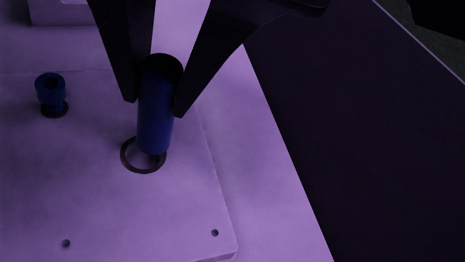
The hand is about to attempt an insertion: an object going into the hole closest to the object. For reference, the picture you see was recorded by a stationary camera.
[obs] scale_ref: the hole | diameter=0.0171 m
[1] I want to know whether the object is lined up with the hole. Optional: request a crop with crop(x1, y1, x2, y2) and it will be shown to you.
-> crop(80, 40, 220, 180)
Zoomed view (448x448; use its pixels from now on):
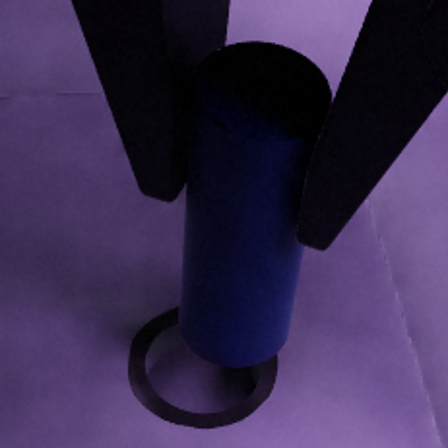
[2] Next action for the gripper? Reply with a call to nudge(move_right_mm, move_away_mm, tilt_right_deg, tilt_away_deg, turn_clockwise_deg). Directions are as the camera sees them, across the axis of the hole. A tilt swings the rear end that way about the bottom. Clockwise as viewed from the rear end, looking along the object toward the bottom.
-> nudge(-3.6, -2.9, 1, 0, 0)
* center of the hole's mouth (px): (204, 363)
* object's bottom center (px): (234, 323)
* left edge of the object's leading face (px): (179, 316)
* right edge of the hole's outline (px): (261, 370)
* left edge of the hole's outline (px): (145, 356)
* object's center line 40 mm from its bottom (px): (255, 140)
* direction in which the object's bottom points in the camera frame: [-0.22, 0.58, 0.79]
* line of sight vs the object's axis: 34.2°
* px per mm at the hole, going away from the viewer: 5.7
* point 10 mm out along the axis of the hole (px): (208, 326)
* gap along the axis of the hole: 7.5 mm
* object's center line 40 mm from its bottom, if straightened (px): (262, 143)
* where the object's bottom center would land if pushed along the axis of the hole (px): (230, 350)
